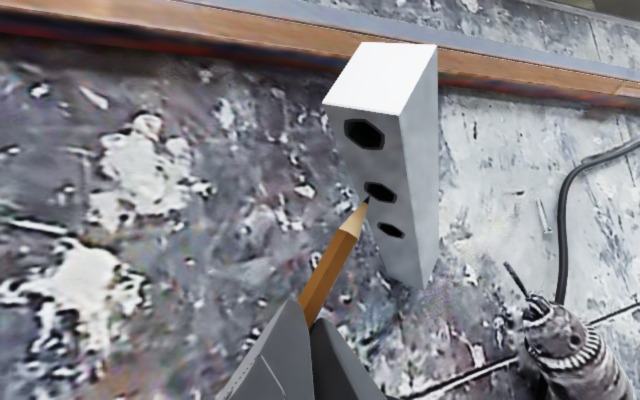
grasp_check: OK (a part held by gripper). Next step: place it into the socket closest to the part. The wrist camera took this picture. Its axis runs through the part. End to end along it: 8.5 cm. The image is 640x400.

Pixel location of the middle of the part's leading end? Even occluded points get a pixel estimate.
(371, 192)
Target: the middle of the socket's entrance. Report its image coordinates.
(380, 192)
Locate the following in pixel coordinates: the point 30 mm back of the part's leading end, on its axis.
(322, 280)
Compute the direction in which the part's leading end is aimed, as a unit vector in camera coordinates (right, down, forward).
[0.50, -0.83, 0.25]
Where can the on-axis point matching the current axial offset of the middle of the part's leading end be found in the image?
(372, 207)
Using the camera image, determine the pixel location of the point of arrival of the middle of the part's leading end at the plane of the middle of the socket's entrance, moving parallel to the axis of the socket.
(379, 177)
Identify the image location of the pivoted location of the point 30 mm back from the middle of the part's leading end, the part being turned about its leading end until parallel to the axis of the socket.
(325, 280)
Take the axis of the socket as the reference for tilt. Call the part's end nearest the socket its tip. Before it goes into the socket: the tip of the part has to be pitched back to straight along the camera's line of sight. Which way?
Away from the lens
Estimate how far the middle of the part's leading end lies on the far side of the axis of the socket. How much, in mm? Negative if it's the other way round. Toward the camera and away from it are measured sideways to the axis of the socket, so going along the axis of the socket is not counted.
-9.5
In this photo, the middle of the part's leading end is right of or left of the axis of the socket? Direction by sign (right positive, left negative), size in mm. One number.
-2.5
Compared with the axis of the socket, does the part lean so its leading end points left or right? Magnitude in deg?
Right, 1°
